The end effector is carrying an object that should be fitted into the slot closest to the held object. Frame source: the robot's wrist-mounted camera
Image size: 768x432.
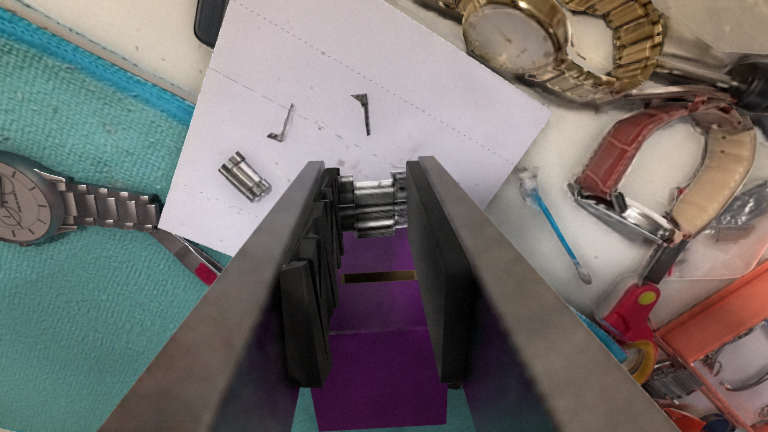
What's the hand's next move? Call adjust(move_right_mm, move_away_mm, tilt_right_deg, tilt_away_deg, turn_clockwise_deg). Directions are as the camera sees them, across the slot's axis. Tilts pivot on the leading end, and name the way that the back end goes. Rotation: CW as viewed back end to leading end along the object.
adjust(0.3, 0.2, -1, -12, 16)
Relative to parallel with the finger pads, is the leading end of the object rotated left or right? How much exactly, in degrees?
0°
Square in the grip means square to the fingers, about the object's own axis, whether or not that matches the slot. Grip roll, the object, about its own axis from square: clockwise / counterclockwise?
counterclockwise
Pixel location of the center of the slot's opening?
[379, 276]
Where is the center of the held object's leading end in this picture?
[375, 236]
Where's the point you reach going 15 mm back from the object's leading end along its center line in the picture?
[372, 175]
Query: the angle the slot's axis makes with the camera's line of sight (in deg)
55°
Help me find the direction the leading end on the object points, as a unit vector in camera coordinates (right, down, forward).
[0.03, 0.98, 0.22]
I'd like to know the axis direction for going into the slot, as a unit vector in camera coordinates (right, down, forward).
[0.05, 0.91, 0.42]
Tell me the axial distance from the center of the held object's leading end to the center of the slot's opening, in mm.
12.1 mm
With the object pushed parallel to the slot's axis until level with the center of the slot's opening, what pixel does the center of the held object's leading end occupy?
[378, 277]
